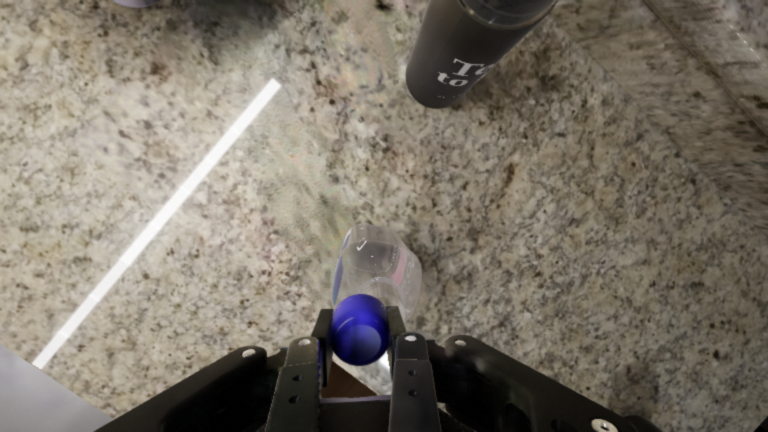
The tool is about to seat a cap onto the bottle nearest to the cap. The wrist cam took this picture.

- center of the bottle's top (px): (383, 315)
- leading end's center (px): (360, 319)
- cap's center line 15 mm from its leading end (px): (360, 336)
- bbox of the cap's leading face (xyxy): [332, 293, 388, 345]
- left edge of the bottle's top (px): (360, 318)
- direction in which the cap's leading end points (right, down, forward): [-0.08, -0.18, 0.98]
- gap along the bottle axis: 5 mm
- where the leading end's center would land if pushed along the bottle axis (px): (360, 316)

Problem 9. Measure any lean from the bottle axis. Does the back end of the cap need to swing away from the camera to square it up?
No

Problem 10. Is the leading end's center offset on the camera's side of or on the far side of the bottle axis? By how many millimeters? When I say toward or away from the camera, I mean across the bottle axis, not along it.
1 mm to the camera's side
